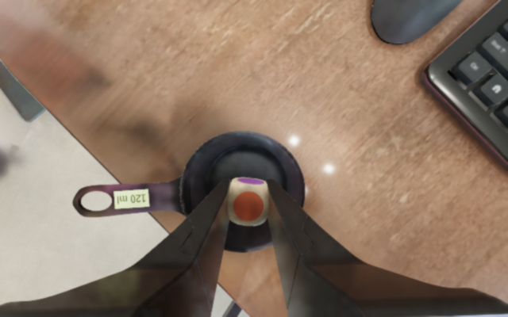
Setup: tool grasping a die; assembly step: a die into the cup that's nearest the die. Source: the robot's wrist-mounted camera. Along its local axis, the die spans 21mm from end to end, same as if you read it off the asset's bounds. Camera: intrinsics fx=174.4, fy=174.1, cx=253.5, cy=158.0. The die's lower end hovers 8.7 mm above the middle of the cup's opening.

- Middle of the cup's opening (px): (242, 191)
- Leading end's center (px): (248, 194)
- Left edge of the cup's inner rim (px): (182, 191)
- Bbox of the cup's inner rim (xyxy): [182, 133, 302, 250]
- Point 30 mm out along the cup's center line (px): (236, 203)
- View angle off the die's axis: 16°
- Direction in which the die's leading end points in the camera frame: [-0.03, -0.07, 1.00]
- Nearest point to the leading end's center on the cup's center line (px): (240, 194)
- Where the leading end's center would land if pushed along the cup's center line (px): (249, 191)
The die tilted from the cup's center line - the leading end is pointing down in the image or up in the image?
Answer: Up
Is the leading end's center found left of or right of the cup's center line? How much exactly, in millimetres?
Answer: 4.9 mm right
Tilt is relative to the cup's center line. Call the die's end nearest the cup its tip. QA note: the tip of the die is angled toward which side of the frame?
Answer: Left
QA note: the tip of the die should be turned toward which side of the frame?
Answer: Right
